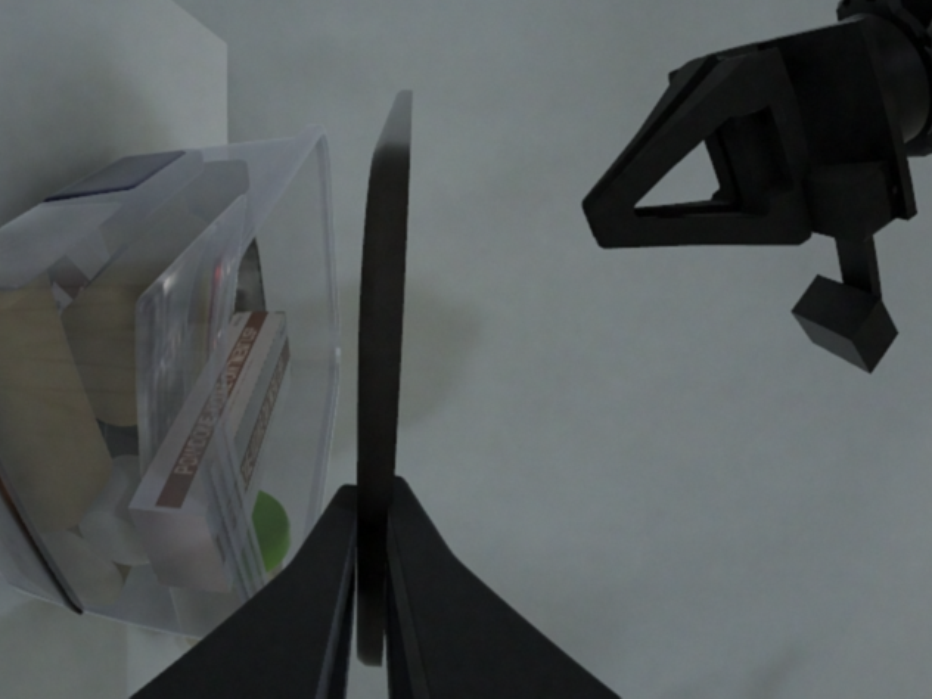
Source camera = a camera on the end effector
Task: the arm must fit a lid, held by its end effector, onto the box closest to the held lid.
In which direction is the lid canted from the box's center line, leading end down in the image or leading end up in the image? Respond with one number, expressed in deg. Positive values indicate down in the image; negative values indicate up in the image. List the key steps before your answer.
Leading end at [383, 316]
10 mm back along its center line: [415, 318]
If it were straight, that would be at [415, 316]
The difference has a component of 2.0 px down in the image
At about 3.17 px/mm, that's 2.0 / 3.17 = 0.6 mm
Its back end leans asin(0.6 / 10) = 3° that way, so its leading end points up in the image
=> -3
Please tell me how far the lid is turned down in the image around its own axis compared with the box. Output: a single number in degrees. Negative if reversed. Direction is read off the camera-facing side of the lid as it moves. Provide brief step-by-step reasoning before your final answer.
Across its leading end, its midline runs from [378, 470] to [389, 106]
Matched to the box, that would run from [378, 468] to [389, 106]
So it's rolled about 1° up in the image
=> -1
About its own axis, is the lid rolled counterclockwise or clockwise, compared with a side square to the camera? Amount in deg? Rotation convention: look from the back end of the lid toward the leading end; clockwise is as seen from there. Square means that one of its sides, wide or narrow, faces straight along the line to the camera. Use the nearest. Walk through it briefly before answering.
Across its leading end, its midline runs from [378, 470] to [389, 106]
Square to the camera, that would run from [373, 514] to [392, 118]
So it's rolled about 27° counterclockwise
=> Counterclockwise, 27 degrees
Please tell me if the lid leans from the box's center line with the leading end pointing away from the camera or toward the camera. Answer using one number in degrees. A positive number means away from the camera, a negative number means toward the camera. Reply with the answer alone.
1
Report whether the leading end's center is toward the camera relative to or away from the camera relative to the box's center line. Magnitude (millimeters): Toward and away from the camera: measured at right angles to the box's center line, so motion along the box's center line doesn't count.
Can't tell exactly from this view: probably between 11.0 mm toward and 4.0 mm away. I'd look again from closer, or from another side.
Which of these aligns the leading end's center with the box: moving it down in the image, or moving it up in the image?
Down
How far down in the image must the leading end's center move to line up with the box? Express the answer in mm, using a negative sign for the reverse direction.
10.5
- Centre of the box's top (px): [312, 349]
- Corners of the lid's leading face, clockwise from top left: [398, 86], [389, 348], [355, 697], [357, 180]
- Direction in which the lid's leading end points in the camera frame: [-1.00, -0.05, 0.05]
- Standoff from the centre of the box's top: 23.7 mm
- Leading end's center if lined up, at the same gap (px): [384, 349]
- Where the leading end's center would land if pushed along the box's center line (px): [309, 317]
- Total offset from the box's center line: 12.4 mm
